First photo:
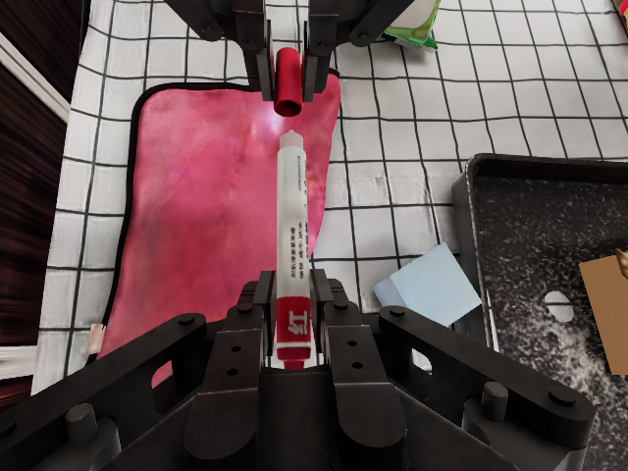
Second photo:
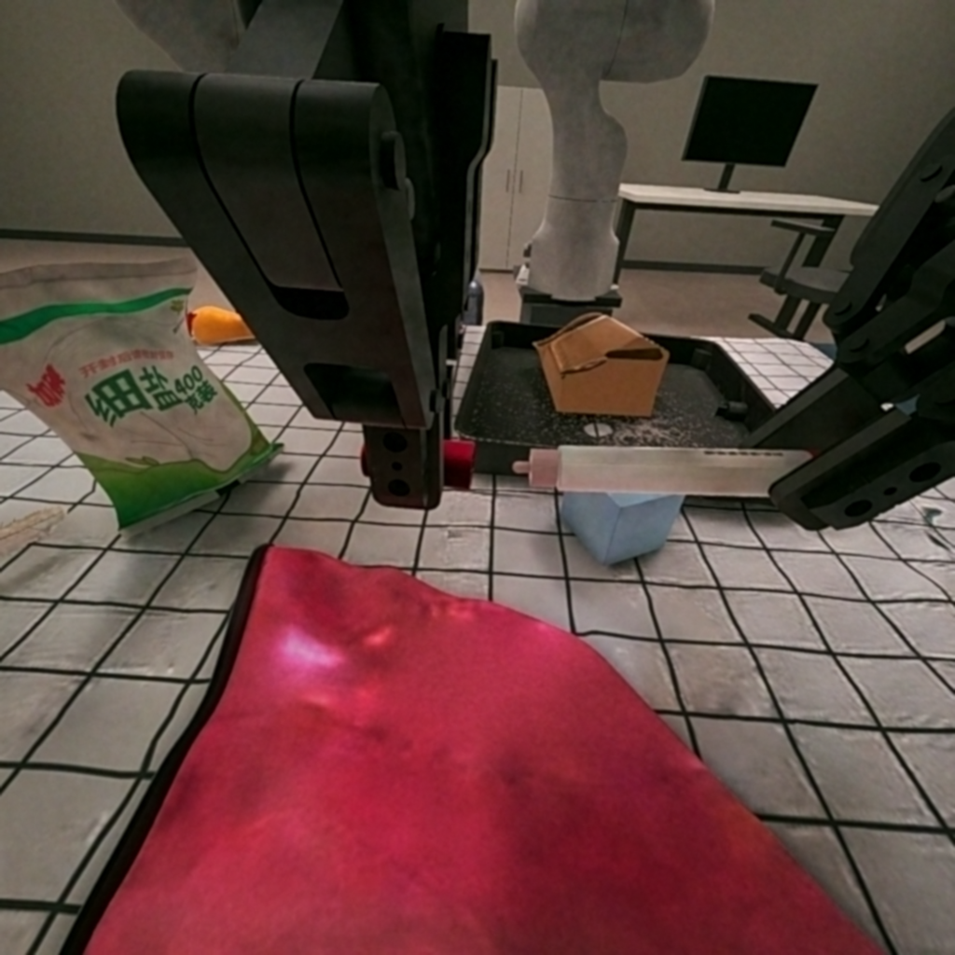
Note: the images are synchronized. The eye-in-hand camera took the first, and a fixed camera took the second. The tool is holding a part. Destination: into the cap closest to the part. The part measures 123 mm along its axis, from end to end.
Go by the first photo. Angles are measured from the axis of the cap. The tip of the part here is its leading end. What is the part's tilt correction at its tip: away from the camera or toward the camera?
The tip needs 4.6° toward the camera.
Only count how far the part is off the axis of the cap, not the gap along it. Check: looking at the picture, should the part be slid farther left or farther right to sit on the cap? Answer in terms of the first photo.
Farther left
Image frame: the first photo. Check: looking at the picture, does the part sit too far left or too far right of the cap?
Too far right
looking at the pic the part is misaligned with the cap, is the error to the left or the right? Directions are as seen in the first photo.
to the right
